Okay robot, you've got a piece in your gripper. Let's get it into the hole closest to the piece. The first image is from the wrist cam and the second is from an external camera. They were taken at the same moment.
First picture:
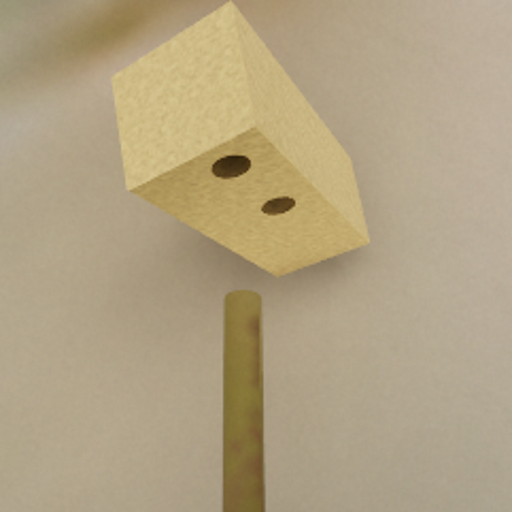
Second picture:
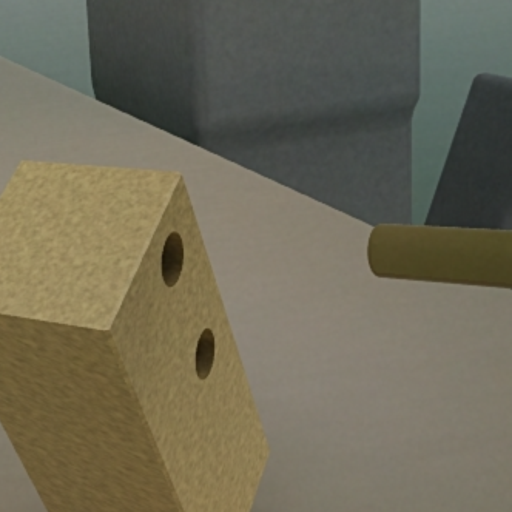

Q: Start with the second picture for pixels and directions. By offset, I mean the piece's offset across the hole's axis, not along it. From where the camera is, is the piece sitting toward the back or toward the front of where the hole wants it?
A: front
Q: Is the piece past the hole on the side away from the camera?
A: No
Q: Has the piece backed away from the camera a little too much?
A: No
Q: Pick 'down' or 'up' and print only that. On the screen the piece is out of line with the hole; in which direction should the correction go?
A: down
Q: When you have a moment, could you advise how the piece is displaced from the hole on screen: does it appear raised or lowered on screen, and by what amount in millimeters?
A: Raised, 4.3 mm
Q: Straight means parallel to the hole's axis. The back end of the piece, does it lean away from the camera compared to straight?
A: No
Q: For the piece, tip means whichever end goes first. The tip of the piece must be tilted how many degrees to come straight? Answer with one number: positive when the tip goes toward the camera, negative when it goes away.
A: +11°
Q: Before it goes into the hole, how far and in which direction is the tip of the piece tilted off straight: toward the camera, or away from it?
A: 11° away from the camera
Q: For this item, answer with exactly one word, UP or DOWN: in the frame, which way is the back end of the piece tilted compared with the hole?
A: UP
